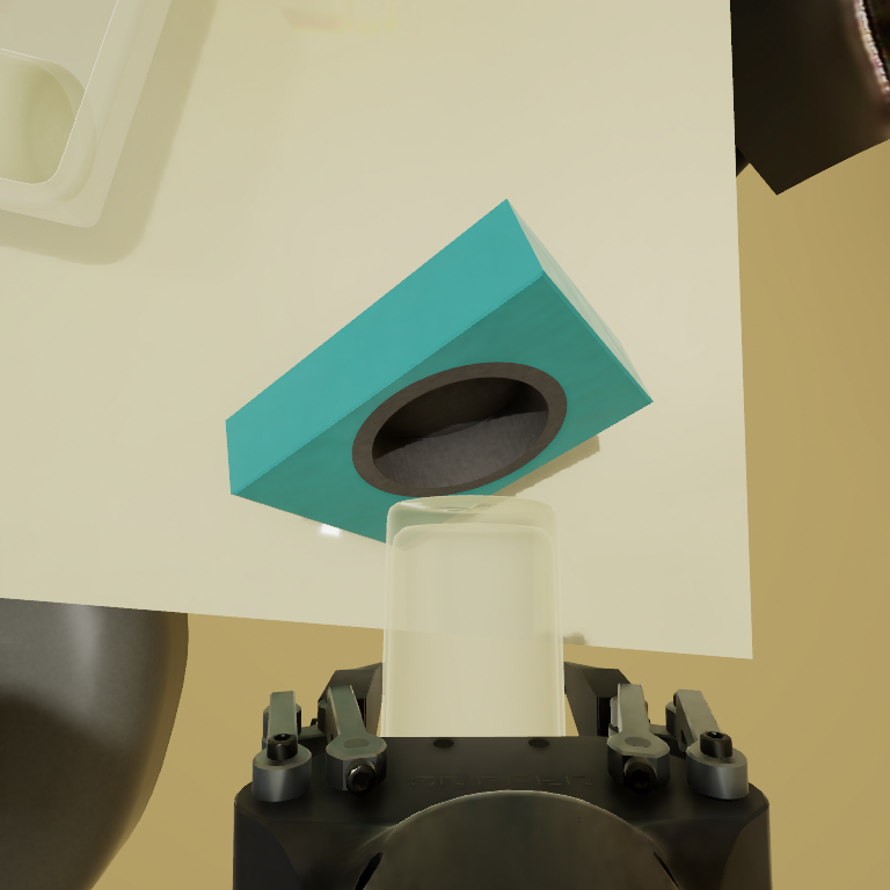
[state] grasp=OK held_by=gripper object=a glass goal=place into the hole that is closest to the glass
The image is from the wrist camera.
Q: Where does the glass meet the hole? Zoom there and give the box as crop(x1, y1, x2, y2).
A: crop(220, 300, 730, 810)
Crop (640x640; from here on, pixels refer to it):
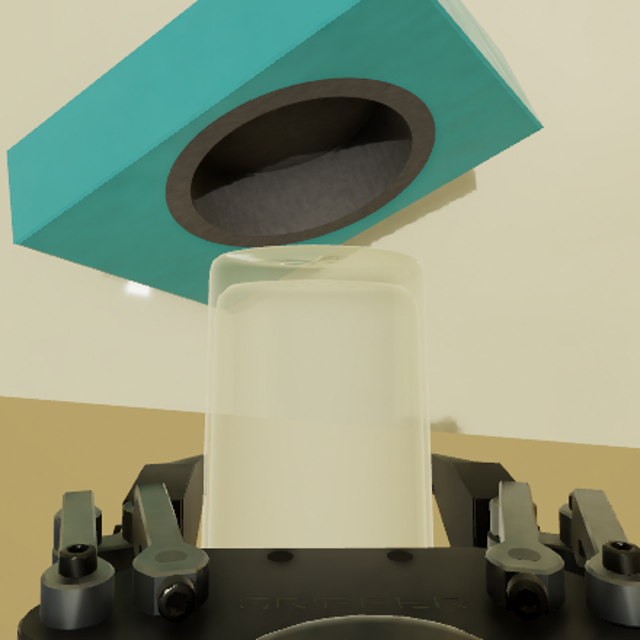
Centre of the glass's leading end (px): (316, 257)
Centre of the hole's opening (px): (303, 173)
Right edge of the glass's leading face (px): (419, 257)
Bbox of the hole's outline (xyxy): [190, 96, 412, 235]
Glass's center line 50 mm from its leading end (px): (316, 435)
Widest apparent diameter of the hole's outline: 229 px
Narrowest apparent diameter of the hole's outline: 125 px
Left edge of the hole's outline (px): (194, 208)
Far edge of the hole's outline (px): (319, 226)
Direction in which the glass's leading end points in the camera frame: [0.01, -0.98, 0.22]
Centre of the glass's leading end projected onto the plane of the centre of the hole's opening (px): (304, 219)
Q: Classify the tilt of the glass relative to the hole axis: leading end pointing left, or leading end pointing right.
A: Right
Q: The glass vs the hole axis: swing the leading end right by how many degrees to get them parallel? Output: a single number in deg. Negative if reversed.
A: -18
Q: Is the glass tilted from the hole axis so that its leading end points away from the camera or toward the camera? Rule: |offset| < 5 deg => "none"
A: Toward
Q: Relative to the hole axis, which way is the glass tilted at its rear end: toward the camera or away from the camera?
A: Away
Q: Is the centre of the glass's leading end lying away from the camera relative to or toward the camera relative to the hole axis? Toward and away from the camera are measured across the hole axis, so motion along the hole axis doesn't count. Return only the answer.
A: Away
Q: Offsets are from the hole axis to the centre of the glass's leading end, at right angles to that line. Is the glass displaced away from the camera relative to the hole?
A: Yes
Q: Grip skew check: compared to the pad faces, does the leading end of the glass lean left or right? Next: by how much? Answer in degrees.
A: Right, 1 deg
